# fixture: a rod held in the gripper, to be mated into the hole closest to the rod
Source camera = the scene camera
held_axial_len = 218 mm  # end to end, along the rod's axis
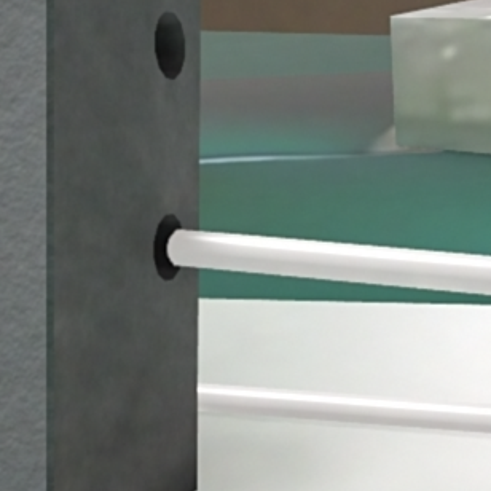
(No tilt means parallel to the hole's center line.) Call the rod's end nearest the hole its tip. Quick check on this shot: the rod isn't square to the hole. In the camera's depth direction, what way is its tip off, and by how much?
Toward the camera, 2°
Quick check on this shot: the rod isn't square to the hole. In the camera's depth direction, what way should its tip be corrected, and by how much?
Away from the camera, 2°
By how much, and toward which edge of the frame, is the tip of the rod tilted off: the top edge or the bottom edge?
3° toward the top edge
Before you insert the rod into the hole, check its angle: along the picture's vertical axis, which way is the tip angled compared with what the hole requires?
Up
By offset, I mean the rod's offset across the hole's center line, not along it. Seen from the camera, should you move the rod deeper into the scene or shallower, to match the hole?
Deeper
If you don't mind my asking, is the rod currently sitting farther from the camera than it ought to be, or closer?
closer
